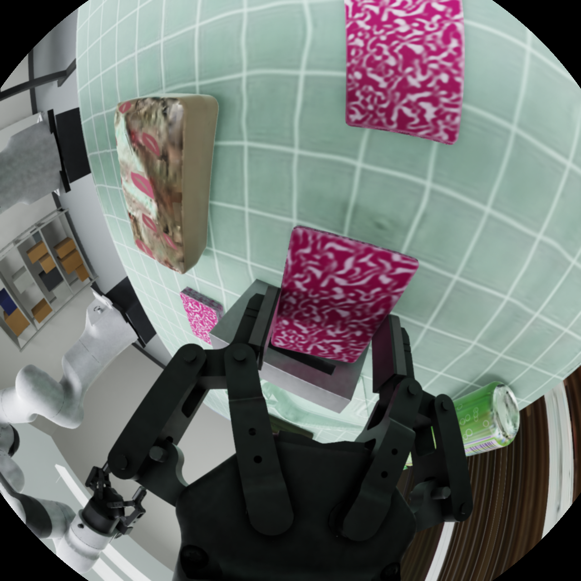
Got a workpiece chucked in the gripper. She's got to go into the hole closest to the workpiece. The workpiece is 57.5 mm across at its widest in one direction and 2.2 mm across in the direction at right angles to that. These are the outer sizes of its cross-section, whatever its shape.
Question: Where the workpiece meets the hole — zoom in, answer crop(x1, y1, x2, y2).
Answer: crop(190, 200, 430, 440)
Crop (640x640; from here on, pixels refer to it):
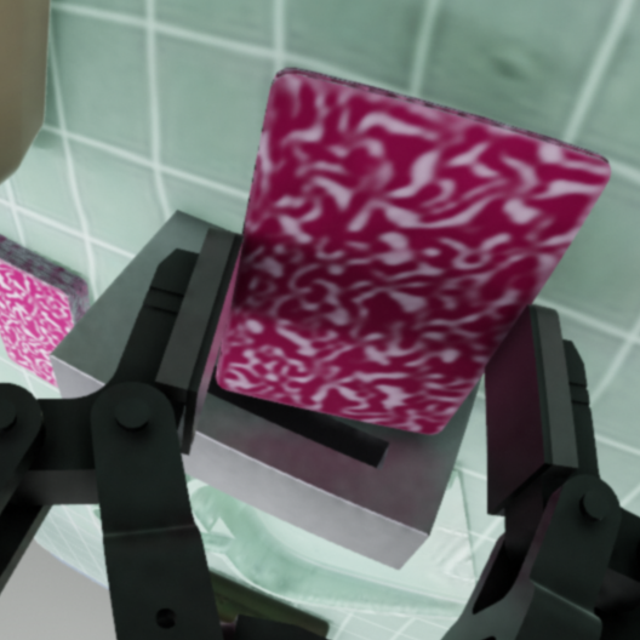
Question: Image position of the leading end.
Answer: (325, 412)
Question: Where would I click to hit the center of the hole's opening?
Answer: (270, 406)
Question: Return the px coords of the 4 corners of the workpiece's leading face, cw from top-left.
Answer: (218, 382), (431, 430), (431, 437), (216, 390)
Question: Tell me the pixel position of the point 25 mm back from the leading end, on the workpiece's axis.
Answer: (352, 354)
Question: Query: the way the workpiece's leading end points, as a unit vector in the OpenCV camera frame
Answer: [-0.16, 0.70, 0.69]
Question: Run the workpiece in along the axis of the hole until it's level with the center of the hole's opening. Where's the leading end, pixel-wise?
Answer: (323, 418)
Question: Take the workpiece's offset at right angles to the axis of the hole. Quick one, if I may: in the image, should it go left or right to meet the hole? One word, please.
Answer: left
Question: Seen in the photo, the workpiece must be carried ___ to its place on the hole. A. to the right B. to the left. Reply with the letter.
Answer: B
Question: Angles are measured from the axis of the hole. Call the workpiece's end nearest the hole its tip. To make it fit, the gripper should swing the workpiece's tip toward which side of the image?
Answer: Right
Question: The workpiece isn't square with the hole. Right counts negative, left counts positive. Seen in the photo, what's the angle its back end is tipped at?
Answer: -4°
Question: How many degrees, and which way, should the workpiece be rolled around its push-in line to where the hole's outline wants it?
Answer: 15° clockwise.
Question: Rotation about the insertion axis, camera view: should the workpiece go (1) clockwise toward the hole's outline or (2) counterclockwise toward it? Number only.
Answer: 1
